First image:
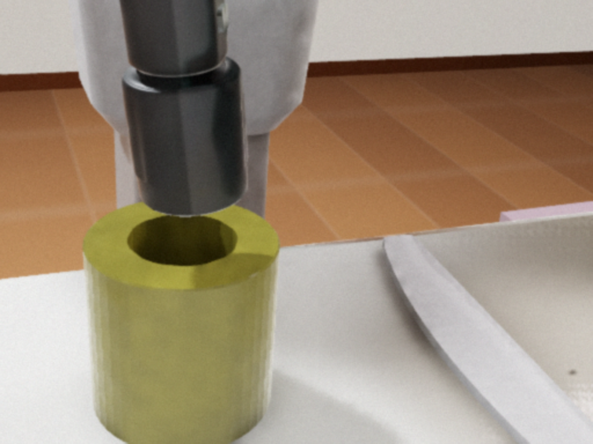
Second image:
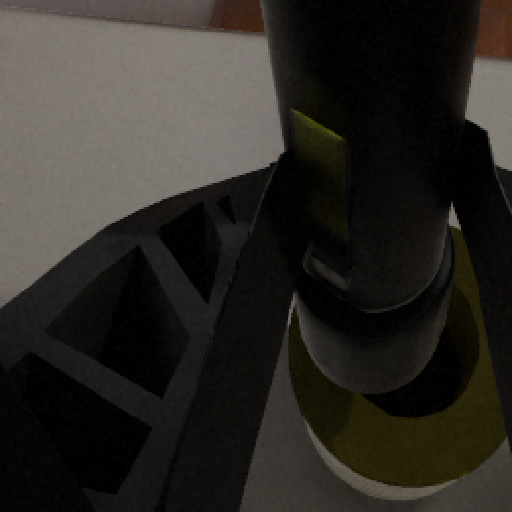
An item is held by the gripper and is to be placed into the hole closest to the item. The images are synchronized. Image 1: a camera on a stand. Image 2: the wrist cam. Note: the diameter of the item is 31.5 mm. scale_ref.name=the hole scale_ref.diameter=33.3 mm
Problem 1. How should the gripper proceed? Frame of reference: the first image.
Tilt the item's upper end 6 degrees right and 3 degrees farther from the camera, pivoting on its leading end. Shift the item 0.0032 m left and 0.0093 m farther from the camera. Then guide it straight in.

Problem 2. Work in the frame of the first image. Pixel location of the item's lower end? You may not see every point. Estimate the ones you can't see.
[194, 190]

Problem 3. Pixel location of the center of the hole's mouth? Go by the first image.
[183, 238]

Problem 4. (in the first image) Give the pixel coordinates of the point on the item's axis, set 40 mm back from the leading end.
[179, 53]

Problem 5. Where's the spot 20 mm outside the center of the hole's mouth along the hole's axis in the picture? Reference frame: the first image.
[183, 178]

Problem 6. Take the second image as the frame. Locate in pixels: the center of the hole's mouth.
[410, 337]

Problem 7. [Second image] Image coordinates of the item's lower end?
[372, 317]

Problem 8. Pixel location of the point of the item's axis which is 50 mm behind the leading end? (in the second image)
[372, 210]

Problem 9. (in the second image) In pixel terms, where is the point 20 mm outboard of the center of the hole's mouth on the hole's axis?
[416, 317]

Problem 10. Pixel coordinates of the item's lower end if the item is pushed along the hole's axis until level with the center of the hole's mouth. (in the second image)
[370, 338]

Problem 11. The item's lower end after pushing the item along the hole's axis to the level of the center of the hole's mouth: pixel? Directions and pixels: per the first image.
[193, 253]
